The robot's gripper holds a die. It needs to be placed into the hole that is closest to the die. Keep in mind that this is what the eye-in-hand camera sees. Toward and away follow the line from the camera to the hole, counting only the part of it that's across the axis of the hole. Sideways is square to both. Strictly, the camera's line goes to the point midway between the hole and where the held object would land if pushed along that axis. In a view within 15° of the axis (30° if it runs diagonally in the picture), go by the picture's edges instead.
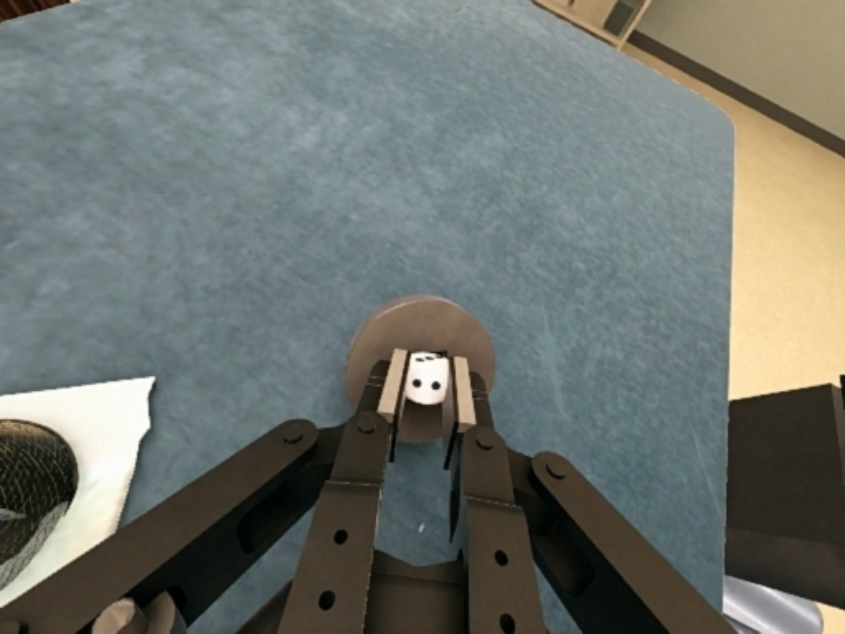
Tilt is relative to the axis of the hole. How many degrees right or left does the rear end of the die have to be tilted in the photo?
10.3° right.

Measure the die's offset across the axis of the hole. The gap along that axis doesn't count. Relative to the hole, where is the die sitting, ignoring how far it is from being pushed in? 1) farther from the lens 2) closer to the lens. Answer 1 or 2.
2

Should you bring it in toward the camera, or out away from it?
Out away from it

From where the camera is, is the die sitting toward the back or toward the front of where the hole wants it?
front

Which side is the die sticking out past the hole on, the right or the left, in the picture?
right

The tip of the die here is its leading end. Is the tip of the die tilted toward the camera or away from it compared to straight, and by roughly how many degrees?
Away from the camera, 10.4°

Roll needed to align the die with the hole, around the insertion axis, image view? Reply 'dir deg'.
ccw 10.8

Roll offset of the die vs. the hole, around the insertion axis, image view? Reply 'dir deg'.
cw 10.8

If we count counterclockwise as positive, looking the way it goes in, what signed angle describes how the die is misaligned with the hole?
-10.8°
